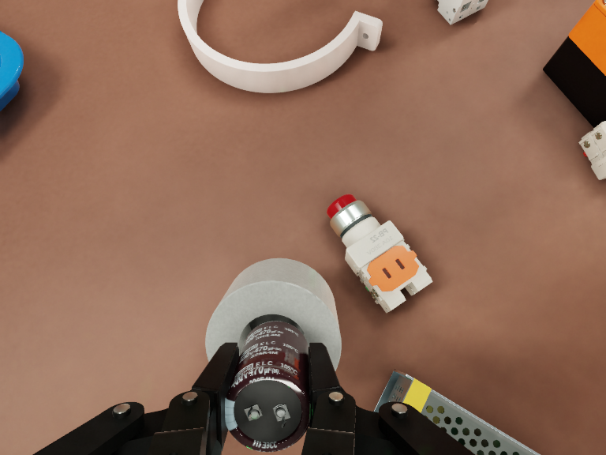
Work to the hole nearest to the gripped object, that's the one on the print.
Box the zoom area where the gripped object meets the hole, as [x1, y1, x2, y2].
[150, 250, 350, 450]
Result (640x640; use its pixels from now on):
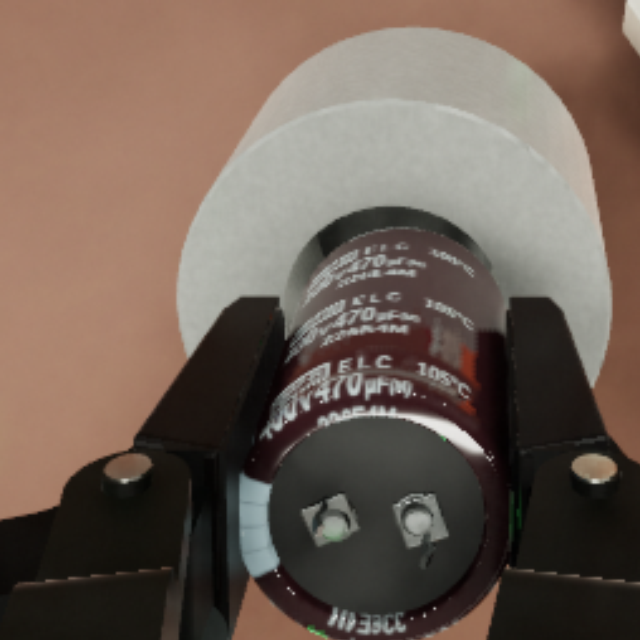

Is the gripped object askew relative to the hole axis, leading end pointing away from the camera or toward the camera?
away

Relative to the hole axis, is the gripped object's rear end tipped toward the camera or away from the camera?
toward

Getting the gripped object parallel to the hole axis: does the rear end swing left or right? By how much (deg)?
left, 1°

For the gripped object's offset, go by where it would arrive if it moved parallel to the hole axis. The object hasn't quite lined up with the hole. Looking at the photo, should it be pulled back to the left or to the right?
It should be pulled back to the left.

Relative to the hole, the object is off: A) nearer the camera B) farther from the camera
A

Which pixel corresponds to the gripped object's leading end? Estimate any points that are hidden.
(402, 326)

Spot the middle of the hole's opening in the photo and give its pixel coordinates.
(393, 309)

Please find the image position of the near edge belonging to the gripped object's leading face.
(421, 226)

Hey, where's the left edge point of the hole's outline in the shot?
(285, 289)

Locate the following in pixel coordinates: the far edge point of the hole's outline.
(374, 407)

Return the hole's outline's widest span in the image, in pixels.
220 px

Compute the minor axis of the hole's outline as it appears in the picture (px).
201 px

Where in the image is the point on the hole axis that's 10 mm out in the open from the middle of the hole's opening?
(386, 343)

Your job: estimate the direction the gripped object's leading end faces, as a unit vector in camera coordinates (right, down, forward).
[-0.01, -0.13, 0.99]

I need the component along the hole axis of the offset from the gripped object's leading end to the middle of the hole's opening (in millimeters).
5.6 mm

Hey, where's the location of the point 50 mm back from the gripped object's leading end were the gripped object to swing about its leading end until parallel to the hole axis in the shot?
(360, 563)

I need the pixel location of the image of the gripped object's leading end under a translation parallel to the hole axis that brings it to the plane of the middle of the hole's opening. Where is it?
(406, 307)

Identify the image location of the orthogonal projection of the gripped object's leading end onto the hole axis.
(389, 328)
